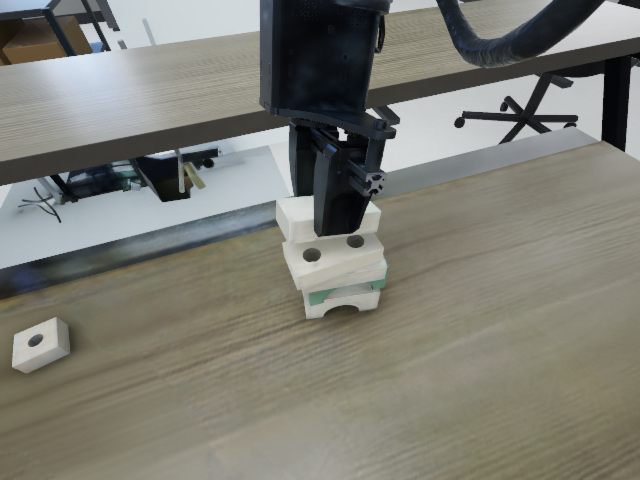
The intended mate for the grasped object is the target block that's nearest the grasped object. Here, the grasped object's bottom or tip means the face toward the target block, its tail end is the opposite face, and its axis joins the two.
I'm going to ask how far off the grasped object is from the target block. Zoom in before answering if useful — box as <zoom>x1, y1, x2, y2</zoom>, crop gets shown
<zoom>210, 140, 410, 340</zoom>
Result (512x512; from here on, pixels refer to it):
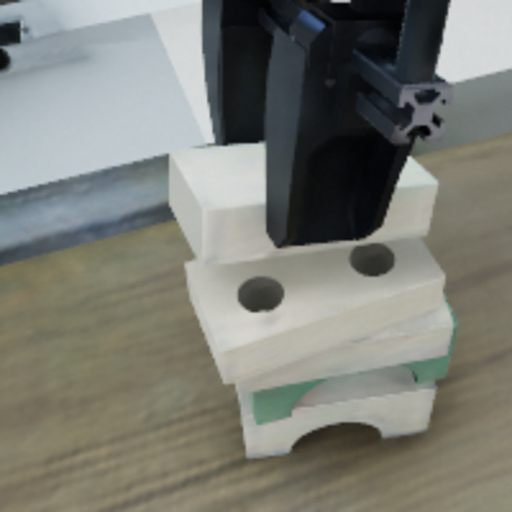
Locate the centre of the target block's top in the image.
(313, 269)
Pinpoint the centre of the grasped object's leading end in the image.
(298, 220)
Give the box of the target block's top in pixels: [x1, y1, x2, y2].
[181, 197, 449, 353]
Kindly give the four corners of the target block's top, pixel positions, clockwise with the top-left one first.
(181, 261), (394, 197), (449, 277), (218, 353)
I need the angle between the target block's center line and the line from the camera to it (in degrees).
40
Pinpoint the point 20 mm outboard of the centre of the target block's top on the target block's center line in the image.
(313, 213)
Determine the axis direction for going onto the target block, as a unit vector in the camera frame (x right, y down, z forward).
[0.03, 0.65, 0.76]
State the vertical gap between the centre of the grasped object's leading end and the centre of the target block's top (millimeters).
9.5
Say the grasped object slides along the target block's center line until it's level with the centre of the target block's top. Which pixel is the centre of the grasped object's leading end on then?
(298, 245)
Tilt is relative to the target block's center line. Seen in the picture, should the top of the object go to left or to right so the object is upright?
left
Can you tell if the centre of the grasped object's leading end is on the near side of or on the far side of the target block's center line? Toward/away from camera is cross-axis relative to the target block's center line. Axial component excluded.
far side
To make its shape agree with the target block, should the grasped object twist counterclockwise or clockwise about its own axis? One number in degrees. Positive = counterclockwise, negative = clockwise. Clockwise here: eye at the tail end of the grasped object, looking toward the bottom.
0
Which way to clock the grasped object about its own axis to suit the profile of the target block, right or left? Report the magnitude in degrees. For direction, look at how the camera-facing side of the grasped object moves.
0°
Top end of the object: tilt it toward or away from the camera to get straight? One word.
toward
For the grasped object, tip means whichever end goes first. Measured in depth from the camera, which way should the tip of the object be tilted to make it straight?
Away from the camera
